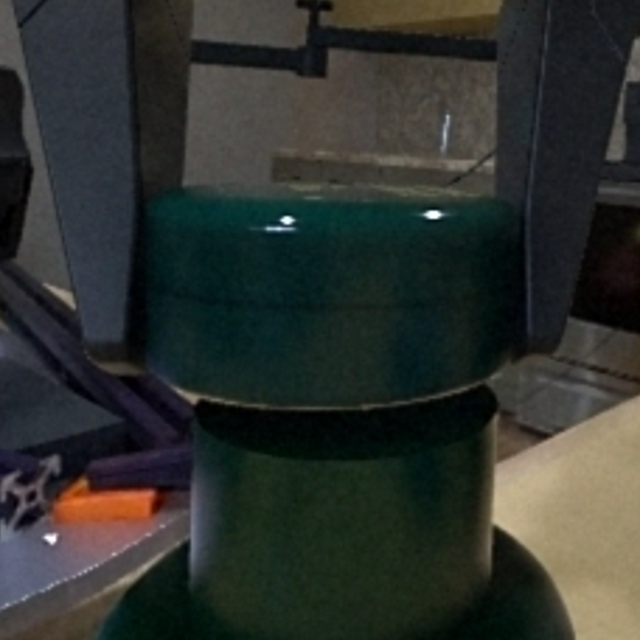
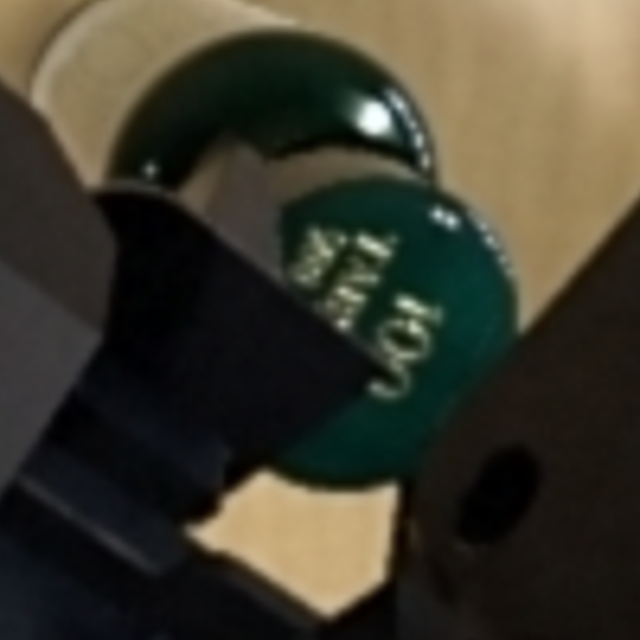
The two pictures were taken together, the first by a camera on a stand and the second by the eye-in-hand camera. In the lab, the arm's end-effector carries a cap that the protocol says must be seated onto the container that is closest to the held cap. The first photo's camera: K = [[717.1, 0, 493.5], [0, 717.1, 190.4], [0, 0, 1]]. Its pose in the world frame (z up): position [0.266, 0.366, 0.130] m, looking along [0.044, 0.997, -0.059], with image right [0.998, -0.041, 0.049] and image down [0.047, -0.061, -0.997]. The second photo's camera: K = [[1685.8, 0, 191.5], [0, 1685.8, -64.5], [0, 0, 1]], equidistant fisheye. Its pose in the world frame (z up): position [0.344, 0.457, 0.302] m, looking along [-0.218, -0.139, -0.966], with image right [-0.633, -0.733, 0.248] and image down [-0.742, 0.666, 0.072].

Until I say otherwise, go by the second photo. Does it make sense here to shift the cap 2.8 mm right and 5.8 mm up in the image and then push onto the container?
Yes. It's already straight, so go ahead.
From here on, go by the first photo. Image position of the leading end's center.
[338, 350]
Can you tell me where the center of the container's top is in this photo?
[352, 397]
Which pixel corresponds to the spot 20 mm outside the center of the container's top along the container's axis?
[359, 209]
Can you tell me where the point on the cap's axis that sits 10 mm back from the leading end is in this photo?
[341, 262]
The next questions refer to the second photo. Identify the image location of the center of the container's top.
[336, 248]
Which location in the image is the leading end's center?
[322, 300]
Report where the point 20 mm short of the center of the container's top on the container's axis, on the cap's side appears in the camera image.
[391, 290]
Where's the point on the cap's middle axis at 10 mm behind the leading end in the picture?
[349, 323]
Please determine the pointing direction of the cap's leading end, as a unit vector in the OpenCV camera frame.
[-0.25, -0.09, 0.97]
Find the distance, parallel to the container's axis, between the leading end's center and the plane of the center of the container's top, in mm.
3.3 mm
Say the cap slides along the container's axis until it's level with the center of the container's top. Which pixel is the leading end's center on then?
[314, 293]
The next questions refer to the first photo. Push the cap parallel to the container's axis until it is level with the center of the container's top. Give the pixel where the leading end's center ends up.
[337, 378]
